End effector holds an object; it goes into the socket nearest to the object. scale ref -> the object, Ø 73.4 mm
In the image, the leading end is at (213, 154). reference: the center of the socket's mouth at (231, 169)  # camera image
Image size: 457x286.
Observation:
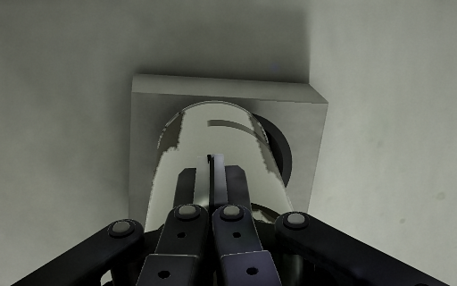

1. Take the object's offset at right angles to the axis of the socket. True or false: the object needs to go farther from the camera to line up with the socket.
True
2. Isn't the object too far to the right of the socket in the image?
No
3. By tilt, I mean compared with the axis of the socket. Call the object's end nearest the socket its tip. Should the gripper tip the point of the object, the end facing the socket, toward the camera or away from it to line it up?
Toward the camera
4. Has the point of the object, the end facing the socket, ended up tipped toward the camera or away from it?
Away from it
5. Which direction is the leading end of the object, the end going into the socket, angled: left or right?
right
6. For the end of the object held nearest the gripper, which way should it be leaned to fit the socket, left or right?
right
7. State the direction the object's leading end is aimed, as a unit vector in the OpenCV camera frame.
[-0.07, -0.39, 0.92]
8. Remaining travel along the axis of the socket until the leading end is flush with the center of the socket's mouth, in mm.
19.1 mm
